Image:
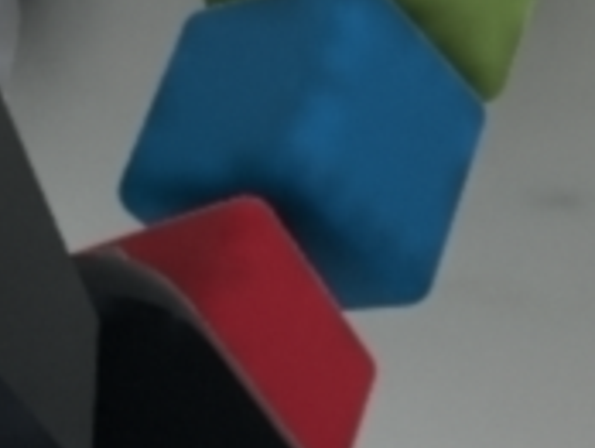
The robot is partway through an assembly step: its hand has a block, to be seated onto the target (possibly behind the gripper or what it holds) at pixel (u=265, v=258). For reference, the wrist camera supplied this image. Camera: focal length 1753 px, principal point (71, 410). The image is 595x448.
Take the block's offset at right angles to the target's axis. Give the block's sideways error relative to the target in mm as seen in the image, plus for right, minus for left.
-2.7 mm
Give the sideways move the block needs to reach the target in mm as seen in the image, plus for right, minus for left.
+2.7 mm
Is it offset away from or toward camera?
Toward
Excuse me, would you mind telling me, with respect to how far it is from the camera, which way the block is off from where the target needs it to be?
Too near the camera
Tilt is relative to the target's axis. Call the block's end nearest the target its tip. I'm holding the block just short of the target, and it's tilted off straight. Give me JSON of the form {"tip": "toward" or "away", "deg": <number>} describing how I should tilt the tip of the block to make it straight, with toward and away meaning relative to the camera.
{"tip": "toward", "deg": 19}
